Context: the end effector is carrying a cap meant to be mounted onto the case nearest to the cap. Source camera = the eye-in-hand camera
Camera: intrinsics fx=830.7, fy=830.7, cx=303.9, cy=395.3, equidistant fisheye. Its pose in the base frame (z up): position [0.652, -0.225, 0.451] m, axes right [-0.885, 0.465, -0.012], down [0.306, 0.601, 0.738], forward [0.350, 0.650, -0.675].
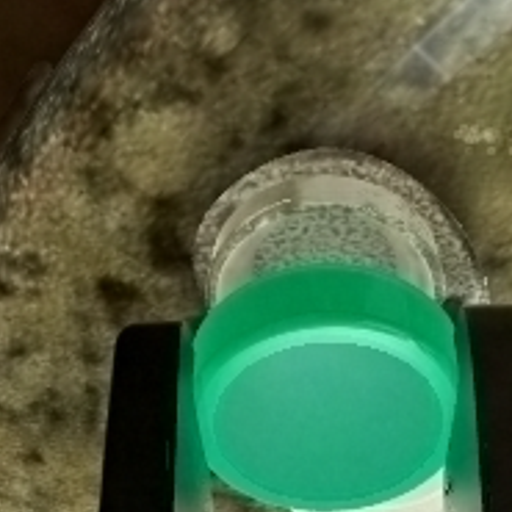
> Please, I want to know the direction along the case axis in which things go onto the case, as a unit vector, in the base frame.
[0.00, 0.00, -1.00]
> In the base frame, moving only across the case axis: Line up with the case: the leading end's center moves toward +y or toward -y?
-y
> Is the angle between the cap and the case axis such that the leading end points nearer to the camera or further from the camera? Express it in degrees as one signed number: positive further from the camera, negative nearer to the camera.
3
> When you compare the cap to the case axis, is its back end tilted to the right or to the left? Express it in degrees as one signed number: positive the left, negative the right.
-1
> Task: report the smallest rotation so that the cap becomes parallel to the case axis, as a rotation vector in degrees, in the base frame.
[-2, 2, 0]
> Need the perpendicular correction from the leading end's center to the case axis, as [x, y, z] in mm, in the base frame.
[-1.8, -3.7, 0.0]
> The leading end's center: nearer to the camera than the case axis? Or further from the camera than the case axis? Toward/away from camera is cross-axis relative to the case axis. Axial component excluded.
Further
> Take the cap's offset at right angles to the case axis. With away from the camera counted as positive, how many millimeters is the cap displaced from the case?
4.1 mm
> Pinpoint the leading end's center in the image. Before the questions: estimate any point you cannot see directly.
(326, 374)
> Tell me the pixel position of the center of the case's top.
(325, 301)
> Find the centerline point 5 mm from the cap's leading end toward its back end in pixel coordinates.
(327, 405)
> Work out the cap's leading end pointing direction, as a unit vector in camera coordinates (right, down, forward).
[0.00, -0.70, 0.71]
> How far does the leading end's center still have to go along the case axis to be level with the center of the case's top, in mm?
7.9 mm
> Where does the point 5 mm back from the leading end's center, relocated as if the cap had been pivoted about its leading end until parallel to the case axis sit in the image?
(327, 407)
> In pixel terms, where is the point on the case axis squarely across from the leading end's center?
(326, 348)
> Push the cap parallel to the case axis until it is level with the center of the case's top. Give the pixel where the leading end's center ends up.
(326, 326)
